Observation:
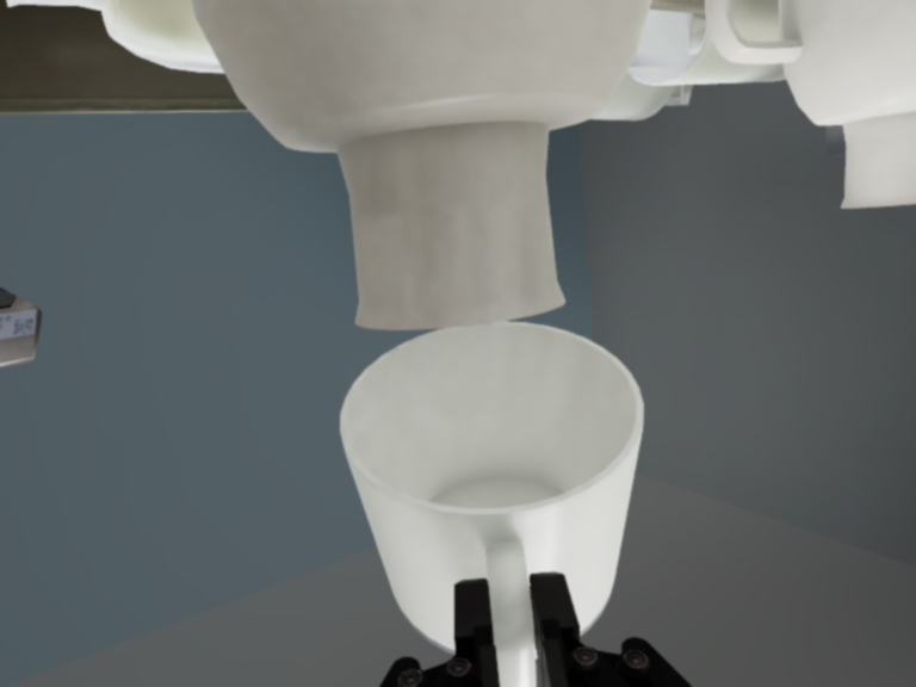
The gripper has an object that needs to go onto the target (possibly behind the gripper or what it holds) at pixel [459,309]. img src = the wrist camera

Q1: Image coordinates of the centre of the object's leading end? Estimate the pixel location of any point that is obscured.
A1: (489, 400)
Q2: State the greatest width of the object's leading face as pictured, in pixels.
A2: 304
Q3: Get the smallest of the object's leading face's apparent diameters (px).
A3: 192
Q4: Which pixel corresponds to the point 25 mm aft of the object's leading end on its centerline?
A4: (493, 461)
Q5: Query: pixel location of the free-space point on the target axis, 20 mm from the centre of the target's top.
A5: (466, 375)
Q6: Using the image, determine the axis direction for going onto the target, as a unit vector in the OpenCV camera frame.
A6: [-0.10, -0.98, -0.18]
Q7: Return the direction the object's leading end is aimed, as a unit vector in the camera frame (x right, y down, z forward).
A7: [-0.08, -0.83, -0.55]
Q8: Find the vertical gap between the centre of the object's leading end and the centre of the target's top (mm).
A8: 28.6
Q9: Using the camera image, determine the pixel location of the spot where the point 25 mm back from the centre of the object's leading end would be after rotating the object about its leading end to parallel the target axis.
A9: (496, 478)
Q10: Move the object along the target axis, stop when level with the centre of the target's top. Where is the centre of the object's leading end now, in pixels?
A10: (480, 307)
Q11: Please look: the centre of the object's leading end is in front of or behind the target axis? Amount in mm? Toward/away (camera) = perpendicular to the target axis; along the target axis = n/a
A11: Can't tell exactly from this view: somewhere between 2.0 mm in front and 9.0 mm behind. A closer look or another angle would help.
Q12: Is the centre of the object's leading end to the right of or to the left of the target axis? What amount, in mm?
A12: 6.1 mm right
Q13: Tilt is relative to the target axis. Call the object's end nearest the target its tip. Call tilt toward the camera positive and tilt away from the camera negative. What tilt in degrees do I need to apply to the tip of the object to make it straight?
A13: -22.9°
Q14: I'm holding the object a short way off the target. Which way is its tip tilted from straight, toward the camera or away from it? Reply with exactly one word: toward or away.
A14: toward
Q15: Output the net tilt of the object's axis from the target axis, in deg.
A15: 22.9
